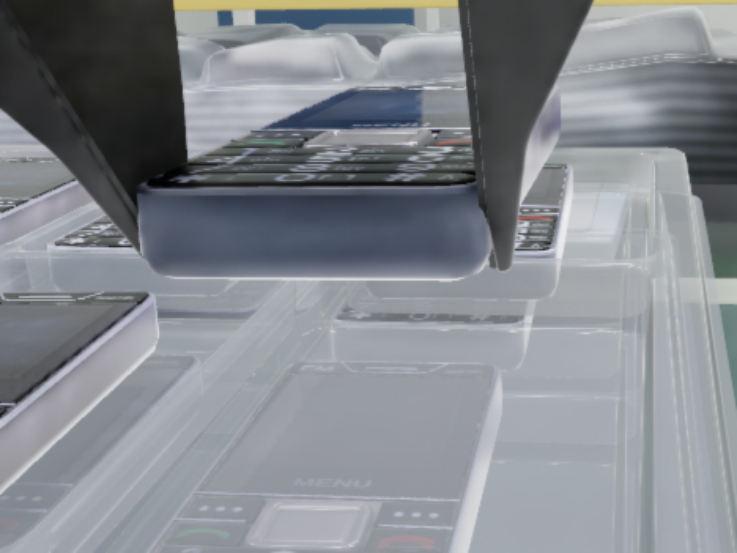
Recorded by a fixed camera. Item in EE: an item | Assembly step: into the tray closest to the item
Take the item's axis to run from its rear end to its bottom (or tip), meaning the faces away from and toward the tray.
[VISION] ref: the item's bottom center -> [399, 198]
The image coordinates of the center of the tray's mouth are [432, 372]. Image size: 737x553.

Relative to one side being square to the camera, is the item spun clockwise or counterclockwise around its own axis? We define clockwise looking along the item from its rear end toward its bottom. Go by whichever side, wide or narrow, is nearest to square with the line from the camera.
clockwise

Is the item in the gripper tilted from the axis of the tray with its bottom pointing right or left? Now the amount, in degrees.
0 deg

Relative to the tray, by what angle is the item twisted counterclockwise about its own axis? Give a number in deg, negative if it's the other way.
-1

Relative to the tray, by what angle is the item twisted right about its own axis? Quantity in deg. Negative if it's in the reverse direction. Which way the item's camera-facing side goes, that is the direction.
-1

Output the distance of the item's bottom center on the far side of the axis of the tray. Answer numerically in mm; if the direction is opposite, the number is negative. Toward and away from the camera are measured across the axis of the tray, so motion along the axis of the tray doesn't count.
12

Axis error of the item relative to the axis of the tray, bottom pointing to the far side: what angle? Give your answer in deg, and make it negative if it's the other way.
-1
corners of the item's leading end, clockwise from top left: [140, 284], [353, 147], [558, 145], [478, 286]
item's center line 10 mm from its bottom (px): [396, 145]
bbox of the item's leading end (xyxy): [140, 145, 558, 286]
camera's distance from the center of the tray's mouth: 21.9 cm
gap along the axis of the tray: 30 mm
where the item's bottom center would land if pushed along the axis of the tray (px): [406, 351]
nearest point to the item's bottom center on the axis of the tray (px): [426, 212]
